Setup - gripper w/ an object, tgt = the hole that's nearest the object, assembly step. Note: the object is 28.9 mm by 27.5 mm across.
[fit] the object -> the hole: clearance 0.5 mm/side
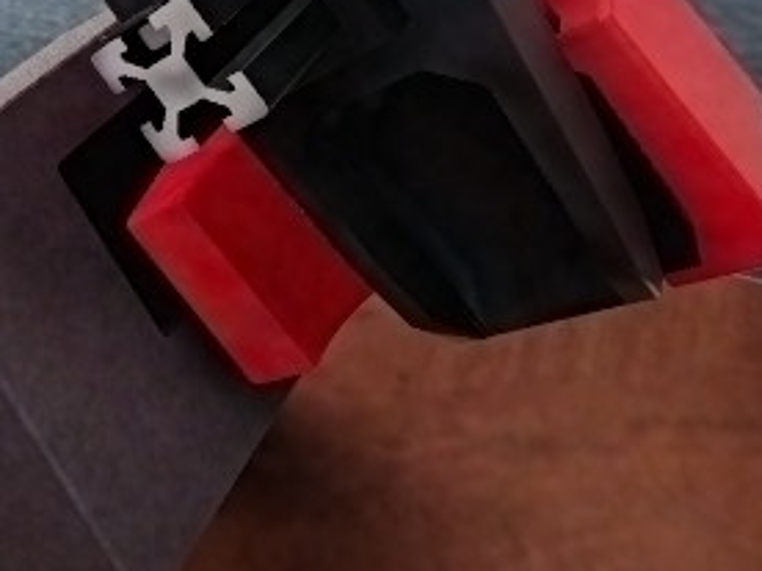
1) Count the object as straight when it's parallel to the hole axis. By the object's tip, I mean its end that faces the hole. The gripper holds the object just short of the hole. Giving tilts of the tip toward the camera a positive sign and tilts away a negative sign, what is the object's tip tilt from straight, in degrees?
+4.8°
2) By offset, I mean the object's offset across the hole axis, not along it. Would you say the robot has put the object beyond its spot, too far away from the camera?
Yes
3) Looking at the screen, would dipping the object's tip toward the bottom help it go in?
No
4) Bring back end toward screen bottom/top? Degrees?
Toward screen bottom, 6.3°
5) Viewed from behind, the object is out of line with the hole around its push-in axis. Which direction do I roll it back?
Clockwise
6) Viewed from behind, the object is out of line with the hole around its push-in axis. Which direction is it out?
Counterclockwise
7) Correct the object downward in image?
No
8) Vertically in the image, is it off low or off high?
Low
